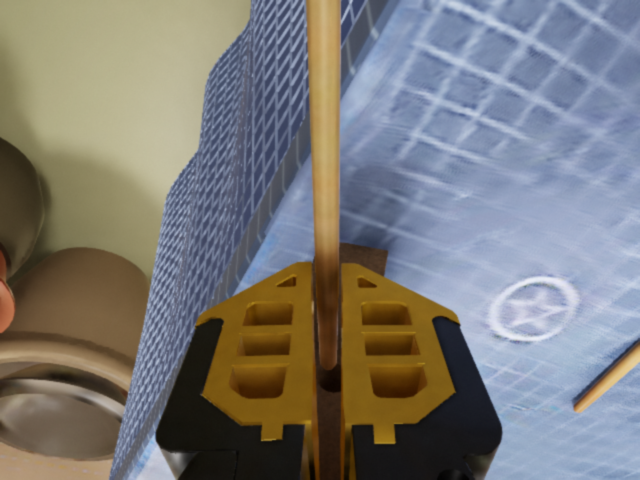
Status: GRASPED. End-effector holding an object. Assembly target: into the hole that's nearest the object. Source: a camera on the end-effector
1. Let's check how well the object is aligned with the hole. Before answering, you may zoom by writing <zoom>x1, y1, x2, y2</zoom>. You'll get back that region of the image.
<zoom>270, 280, 400, 410</zoom>
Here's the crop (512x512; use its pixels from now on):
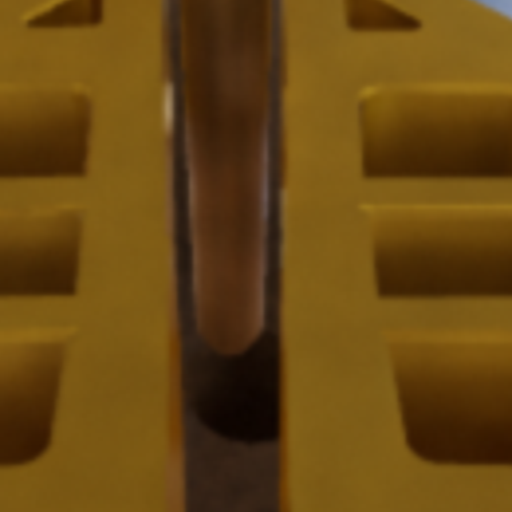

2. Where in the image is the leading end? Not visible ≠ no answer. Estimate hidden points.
[230, 341]

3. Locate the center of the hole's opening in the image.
[249, 384]

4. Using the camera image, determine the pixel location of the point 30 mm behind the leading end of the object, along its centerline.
[226, 46]

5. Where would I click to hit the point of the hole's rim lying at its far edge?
[256, 328]

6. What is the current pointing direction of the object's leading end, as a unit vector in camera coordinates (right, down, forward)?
[0.02, 0.79, 0.61]

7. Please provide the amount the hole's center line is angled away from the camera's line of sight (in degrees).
31°

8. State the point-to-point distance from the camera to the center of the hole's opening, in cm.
19.2 cm

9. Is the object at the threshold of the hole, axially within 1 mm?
No

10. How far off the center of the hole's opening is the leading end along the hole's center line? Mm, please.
6.8 mm

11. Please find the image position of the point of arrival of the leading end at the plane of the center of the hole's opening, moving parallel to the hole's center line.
[224, 387]

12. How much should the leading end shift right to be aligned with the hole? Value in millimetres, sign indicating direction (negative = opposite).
1.9

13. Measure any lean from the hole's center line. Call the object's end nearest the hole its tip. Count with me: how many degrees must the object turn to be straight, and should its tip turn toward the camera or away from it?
9 degrees, away from the camera.

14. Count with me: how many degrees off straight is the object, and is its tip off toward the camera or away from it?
9 degrees, toward the camera.

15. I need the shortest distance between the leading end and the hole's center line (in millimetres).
2.0 mm

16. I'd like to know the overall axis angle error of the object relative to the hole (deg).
10°
